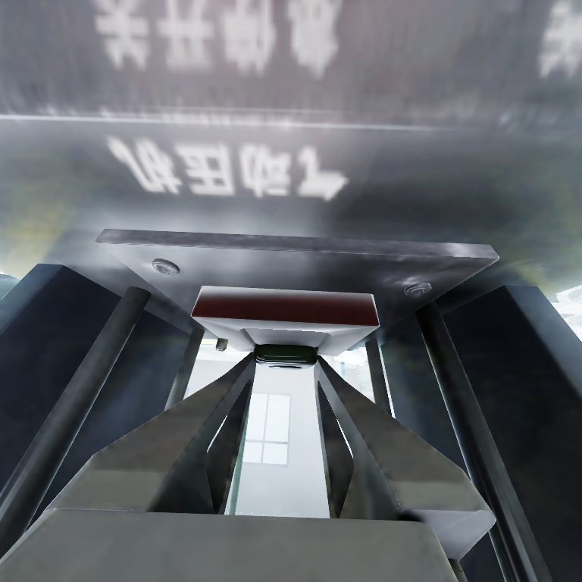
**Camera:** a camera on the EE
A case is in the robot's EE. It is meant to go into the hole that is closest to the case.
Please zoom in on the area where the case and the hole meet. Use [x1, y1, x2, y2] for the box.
[220, 230, 420, 430]
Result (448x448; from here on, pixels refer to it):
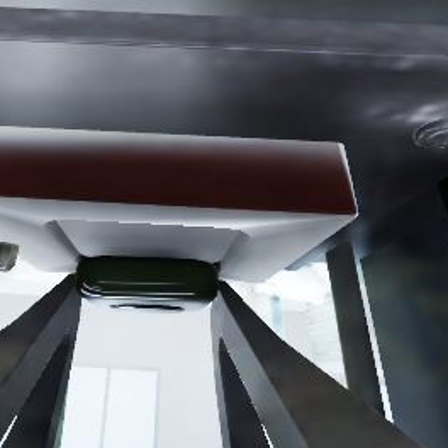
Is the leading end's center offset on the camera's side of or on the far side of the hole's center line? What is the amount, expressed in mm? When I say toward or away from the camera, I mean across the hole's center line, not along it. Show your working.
Leading end at (148, 270), hole at (148, 253)
Gap along the axis ≈ 1.2 mm
Pushed straight in, it lands at (148, 266)
Its miss has a component of 12.9 px away from the camera
Scale that way ≈ 0.76 px/mm
Offset = 12.9 / 0.76 = 17.0 mm
Answer: far side, 17.0 mm
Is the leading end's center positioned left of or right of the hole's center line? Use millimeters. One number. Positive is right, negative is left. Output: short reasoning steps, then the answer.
Leading end at (148, 270), hole at (148, 253)
Gap along the axis ≈ 1.2 mm
Pushed straight in, it lands at (148, 266)
Its miss has a component of 1.7 px right
Scale that way ≈ 3.45 px/mm
Offset = 1.7 / 3.45 = 0.5 mm
Answer: 0.5
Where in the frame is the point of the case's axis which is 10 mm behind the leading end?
(147, 305)
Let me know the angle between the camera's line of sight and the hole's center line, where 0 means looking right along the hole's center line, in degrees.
77°
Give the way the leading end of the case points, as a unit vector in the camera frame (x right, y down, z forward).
[0.03, -0.88, 0.48]
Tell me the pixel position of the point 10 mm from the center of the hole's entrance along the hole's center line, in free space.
(145, 292)
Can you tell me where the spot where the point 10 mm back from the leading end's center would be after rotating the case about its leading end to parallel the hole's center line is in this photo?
(146, 305)
